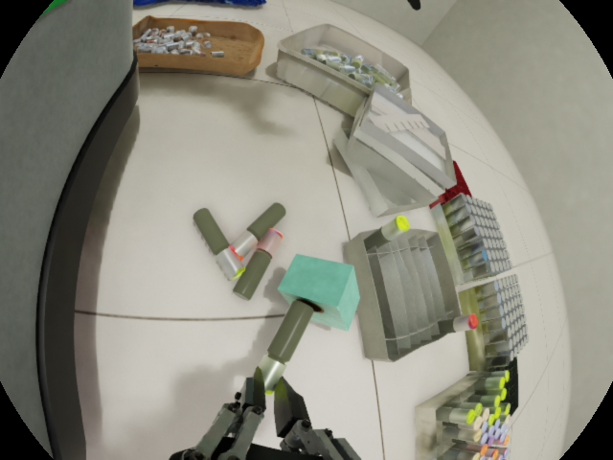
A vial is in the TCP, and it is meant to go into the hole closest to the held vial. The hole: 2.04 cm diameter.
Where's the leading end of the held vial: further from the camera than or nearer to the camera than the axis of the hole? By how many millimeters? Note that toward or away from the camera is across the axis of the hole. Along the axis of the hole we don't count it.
Can't tell exactly from this view: somewhere between 14 mm nearer and 0 mm. I'd look again from closer, or from another side.
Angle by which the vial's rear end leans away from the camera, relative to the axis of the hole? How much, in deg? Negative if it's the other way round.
3
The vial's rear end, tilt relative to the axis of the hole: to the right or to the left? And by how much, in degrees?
1 deg left
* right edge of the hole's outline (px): [321, 311]
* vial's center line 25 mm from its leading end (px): [290, 332]
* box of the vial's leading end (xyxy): [293, 299, 314, 310]
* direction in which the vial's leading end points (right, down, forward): [0.42, -0.77, 0.48]
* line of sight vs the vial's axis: 78 deg
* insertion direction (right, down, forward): [0.40, -0.74, 0.54]
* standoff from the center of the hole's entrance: 2 mm
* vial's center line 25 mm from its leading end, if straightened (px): [291, 332]
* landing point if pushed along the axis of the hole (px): [304, 303]
